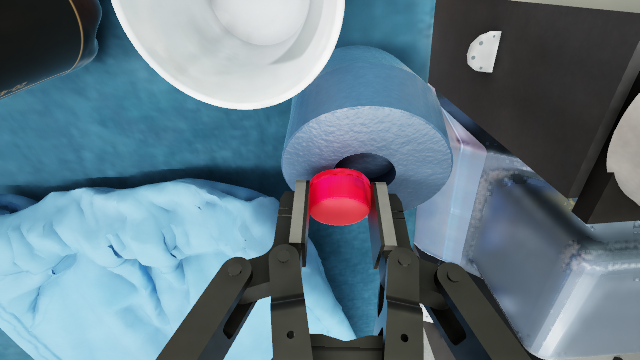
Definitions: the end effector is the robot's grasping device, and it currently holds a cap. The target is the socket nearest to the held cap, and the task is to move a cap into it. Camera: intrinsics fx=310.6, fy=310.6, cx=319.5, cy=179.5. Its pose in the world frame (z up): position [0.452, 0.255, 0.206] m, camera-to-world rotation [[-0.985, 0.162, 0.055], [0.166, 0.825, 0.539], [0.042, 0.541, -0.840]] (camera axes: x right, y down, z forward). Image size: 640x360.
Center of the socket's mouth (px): (364, 174)
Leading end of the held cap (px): (339, 185)
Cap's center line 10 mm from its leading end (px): (339, 202)
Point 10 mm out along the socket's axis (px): (364, 189)
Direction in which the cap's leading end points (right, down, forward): [0.03, -0.83, 0.56]
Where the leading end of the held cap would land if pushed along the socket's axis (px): (340, 175)
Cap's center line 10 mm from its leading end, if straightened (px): (338, 201)
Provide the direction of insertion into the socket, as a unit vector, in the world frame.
[-0.17, -0.30, -0.94]
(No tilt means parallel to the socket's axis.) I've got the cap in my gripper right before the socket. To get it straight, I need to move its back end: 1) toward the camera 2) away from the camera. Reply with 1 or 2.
1
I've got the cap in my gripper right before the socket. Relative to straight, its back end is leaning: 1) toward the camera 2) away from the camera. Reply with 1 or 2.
2
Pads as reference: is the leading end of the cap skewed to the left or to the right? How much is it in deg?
0°
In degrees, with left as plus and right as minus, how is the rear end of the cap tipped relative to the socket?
-3°
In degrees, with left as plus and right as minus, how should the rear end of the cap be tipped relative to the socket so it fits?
+3°
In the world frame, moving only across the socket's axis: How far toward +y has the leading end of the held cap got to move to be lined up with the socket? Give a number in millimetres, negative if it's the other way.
+0.3
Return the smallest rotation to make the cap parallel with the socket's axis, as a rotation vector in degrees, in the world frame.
[5, 2, -2]
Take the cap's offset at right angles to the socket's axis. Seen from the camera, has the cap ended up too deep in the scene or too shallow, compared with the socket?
Too deep
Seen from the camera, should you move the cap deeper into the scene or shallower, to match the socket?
Shallower
